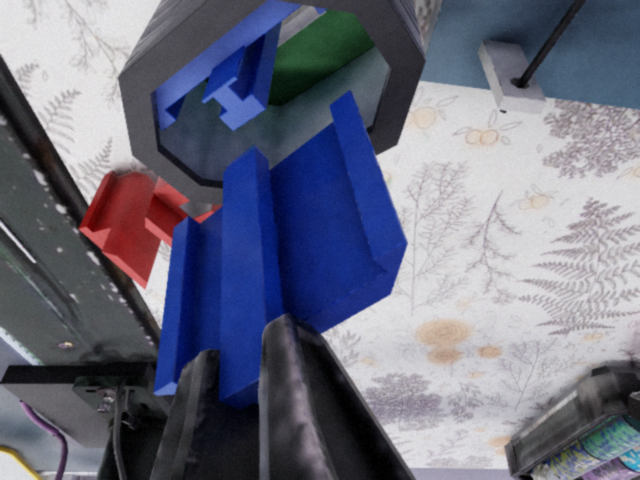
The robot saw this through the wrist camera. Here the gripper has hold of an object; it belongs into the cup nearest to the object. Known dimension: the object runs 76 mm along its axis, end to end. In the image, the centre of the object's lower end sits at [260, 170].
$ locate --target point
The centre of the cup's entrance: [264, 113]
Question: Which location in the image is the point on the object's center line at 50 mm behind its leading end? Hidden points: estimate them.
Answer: [270, 297]
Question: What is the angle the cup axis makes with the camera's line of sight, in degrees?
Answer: 35 degrees
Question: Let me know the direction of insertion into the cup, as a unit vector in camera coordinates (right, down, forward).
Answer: [0.03, -0.76, 0.65]
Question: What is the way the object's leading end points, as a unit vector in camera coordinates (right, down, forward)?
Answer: [-0.13, -0.70, 0.70]
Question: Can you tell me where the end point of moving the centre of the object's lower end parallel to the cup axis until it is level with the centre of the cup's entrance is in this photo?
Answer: [265, 143]
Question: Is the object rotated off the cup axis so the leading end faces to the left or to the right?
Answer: left
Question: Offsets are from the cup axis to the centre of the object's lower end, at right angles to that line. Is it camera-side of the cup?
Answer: No.
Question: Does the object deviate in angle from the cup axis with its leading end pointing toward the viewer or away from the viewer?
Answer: away
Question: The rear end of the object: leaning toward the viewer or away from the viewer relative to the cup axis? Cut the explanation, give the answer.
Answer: toward
